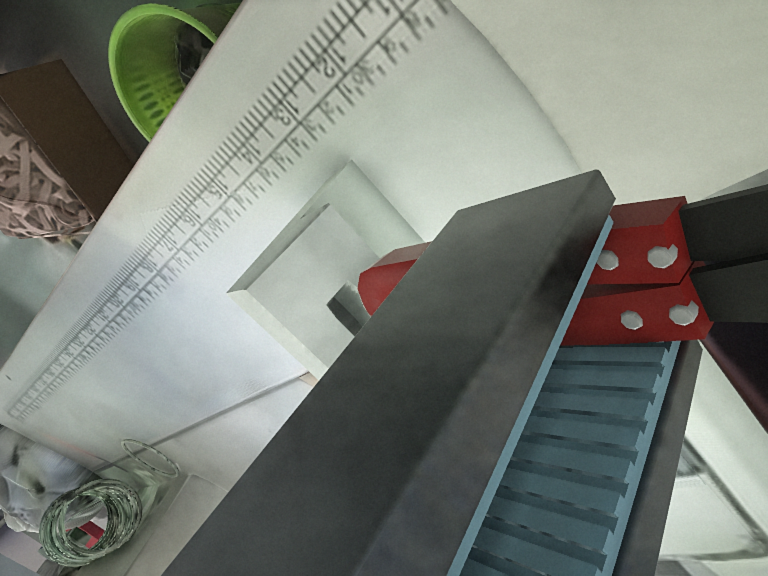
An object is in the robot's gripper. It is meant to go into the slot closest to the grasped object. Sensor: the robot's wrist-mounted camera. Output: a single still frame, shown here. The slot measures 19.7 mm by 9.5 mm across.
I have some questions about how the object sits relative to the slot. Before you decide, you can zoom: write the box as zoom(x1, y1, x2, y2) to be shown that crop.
zoom(300, 120, 710, 530)
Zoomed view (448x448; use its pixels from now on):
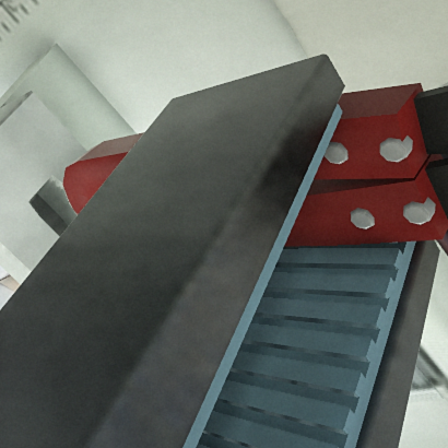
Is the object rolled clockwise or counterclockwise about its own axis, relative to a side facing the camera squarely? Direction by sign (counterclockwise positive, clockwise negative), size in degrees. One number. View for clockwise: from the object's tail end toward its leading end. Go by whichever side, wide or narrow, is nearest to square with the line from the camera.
28
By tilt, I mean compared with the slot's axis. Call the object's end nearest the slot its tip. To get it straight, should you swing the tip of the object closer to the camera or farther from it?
farther
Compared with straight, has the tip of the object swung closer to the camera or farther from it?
closer
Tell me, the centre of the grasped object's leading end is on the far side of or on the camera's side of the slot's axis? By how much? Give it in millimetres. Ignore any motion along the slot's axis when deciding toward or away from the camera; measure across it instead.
camera's side, 2.0 mm
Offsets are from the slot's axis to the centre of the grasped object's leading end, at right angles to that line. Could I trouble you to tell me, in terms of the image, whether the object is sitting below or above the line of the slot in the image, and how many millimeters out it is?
Above, 4.8 mm
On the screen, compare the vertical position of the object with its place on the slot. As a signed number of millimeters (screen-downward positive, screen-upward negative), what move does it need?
+4.8 mm
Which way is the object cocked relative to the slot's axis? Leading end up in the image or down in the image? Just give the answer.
down
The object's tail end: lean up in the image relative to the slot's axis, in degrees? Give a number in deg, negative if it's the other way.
2
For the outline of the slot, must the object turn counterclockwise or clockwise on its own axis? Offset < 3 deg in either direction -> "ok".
counterclockwise
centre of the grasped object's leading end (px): [83, 195]
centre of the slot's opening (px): [70, 218]
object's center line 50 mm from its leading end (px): [298, 174]
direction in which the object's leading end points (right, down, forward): [-0.60, 0.07, 0.80]
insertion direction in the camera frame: [-0.43, 0.04, 0.90]
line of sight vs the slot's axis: 24 deg
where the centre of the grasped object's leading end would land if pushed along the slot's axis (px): [61, 197]
